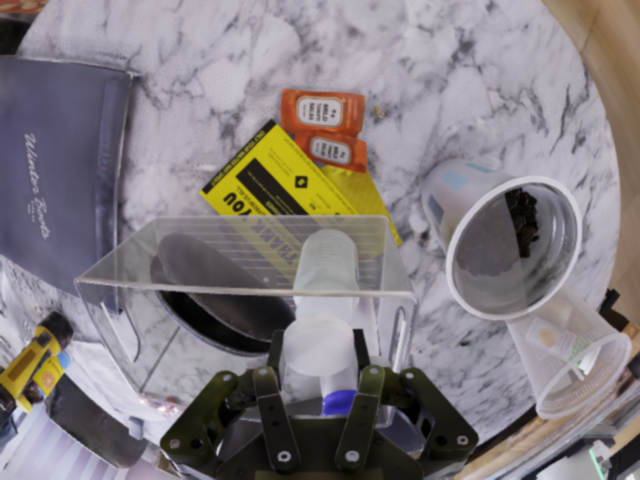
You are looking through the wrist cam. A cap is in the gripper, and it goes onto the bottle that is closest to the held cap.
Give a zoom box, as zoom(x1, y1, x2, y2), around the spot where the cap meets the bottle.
zoom(260, 260, 370, 370)
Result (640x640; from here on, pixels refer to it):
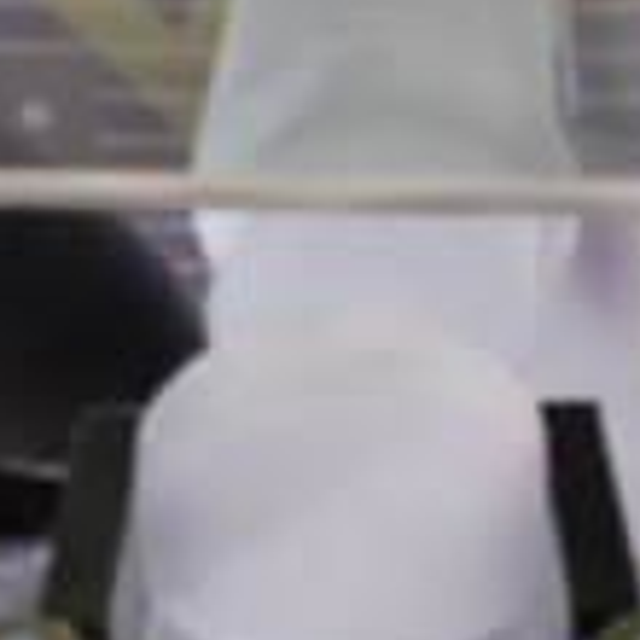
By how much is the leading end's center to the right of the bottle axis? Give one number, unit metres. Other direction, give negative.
-0.0019
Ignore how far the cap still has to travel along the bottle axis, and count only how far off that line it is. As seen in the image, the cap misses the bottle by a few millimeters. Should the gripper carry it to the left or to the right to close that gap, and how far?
To the right, 1.9 mm
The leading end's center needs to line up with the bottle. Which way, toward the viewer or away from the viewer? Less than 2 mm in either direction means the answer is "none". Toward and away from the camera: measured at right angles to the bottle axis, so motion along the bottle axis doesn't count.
none
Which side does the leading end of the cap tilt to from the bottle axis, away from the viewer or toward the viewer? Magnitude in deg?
Away, 1°
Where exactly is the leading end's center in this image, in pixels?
(341, 473)
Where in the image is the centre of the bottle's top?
(371, 330)
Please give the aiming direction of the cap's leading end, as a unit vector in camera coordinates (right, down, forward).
[-0.02, -0.42, 0.91]
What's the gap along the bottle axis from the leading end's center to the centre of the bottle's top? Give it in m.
0.0252 m
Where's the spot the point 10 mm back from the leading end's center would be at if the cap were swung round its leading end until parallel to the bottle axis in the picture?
(335, 537)
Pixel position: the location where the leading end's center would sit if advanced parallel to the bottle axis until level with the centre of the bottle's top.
(356, 330)
